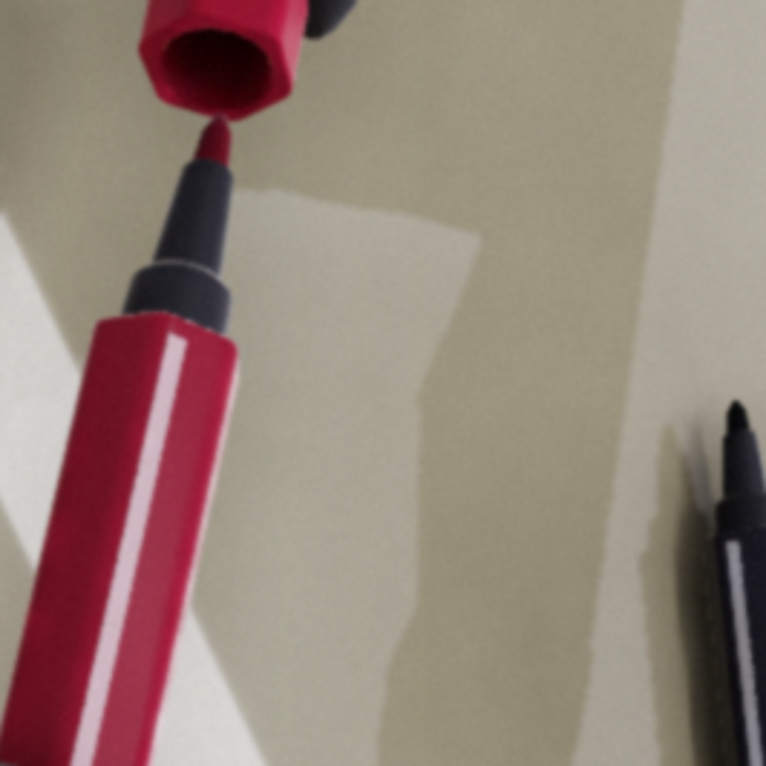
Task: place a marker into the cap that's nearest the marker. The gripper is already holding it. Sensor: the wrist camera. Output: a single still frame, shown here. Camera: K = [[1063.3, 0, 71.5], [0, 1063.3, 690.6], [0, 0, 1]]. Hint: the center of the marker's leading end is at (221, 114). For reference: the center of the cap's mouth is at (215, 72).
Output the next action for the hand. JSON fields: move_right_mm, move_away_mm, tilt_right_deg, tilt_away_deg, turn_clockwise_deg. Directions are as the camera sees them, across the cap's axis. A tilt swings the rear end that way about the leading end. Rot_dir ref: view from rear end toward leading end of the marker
{"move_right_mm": -1.0, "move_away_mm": 1.3, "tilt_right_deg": 1, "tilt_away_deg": 0, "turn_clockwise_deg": 0}
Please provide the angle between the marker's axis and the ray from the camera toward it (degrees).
55°
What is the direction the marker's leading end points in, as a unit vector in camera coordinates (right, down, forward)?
[0.22, -0.97, 0.10]
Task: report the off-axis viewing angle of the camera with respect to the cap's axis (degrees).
54°
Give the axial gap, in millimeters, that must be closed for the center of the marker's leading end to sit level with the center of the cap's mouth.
4 mm
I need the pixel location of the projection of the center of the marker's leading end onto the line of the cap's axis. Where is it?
(204, 123)
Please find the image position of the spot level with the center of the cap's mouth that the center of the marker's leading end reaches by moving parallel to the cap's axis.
(231, 63)
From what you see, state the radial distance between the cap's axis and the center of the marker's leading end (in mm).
2 mm
